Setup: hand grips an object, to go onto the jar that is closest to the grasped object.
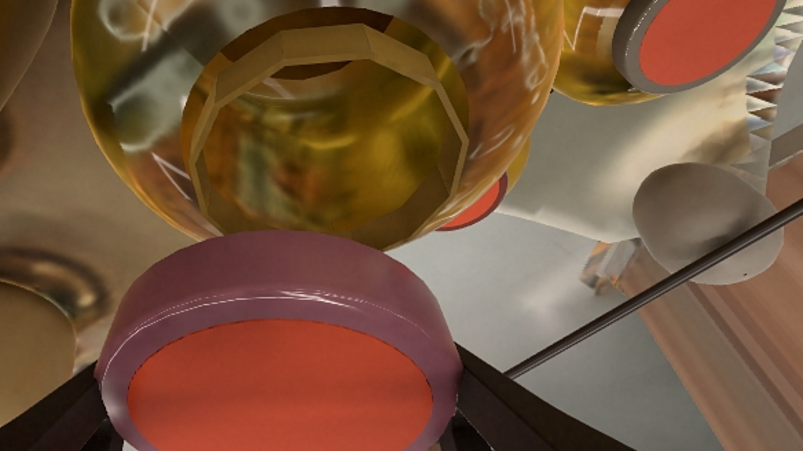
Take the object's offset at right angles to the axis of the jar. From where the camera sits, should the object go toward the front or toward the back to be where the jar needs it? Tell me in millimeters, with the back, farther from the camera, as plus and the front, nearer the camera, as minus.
-23 mm
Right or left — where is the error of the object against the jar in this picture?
Left
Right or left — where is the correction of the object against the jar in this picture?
Right
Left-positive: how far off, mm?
14 mm
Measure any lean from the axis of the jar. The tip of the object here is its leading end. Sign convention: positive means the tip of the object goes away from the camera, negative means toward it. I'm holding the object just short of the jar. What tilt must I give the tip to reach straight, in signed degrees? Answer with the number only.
-6.5
